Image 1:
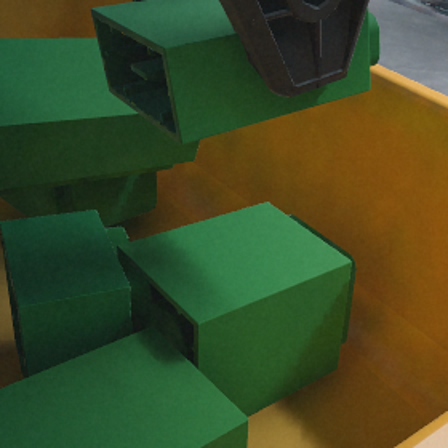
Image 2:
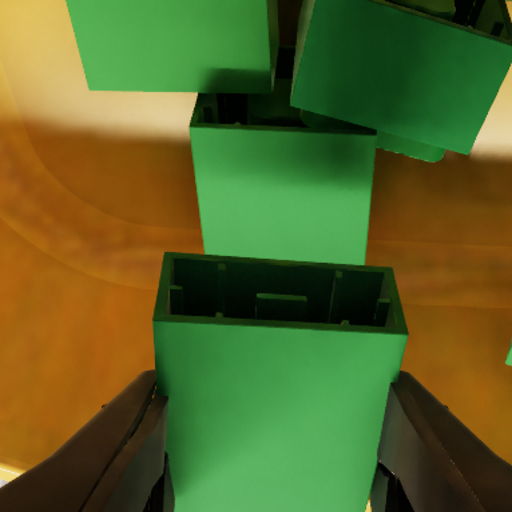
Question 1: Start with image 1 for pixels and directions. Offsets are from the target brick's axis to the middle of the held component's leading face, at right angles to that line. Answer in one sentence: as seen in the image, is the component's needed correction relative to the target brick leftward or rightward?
Its needed correction is rightward.

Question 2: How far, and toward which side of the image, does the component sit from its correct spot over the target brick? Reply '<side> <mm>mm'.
left 0.6mm

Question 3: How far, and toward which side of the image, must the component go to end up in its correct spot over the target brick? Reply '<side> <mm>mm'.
right 0.6mm

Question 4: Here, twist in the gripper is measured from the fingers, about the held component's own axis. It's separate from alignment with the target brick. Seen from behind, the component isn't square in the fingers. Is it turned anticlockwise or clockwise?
clockwise

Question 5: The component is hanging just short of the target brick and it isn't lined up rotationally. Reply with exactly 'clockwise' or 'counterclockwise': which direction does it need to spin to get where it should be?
counterclockwise

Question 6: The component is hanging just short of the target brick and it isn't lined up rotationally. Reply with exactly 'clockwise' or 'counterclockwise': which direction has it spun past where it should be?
clockwise

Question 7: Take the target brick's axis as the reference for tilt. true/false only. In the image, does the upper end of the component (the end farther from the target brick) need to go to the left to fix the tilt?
false

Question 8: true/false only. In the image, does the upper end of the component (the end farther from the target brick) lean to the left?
true
